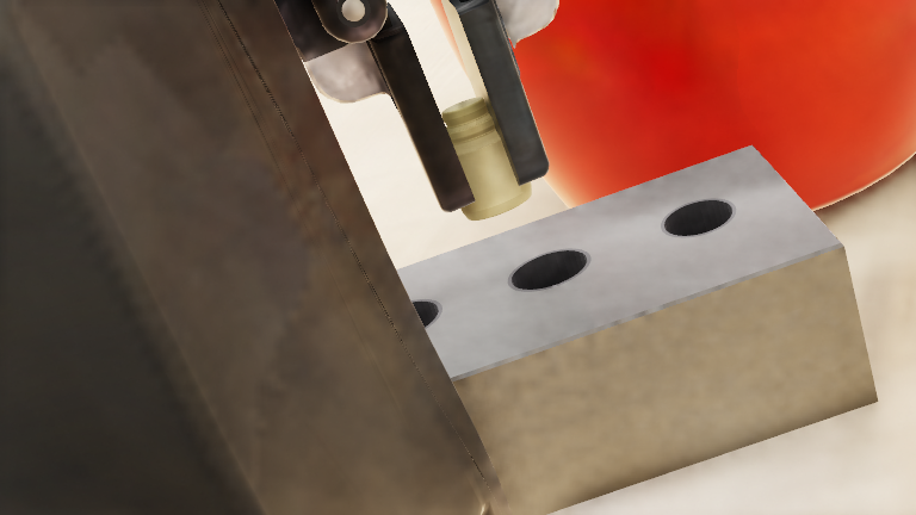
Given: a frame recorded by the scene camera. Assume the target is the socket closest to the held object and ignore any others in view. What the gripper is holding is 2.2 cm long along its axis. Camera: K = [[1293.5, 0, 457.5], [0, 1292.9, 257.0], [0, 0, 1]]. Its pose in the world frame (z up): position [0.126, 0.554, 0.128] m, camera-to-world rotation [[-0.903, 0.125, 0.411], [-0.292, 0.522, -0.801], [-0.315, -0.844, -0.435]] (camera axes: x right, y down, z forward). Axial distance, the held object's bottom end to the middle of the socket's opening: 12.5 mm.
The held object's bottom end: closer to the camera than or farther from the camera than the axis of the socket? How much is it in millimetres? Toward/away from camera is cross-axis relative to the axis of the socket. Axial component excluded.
Farther, 7.5 mm
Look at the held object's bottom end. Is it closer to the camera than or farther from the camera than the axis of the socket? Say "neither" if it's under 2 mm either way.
Farther
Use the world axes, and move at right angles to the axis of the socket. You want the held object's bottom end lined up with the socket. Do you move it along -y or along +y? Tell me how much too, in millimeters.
+y, 4.8 mm
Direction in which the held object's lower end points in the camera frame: [0.34, 0.89, 0.30]
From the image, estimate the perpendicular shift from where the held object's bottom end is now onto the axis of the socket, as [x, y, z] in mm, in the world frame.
[-7.7, 4.8, 0.0]
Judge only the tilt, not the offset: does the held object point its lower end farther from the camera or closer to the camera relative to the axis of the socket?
Closer
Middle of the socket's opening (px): (549, 269)
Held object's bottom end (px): (500, 208)
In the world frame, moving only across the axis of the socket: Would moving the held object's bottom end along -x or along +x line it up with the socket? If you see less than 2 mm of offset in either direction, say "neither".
-x
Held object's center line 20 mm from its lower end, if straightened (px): (468, 117)
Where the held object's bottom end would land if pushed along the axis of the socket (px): (518, 261)
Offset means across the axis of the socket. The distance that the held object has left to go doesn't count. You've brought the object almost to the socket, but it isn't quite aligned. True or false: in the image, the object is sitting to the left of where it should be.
True
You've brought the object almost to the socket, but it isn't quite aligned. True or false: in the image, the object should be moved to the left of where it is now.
False
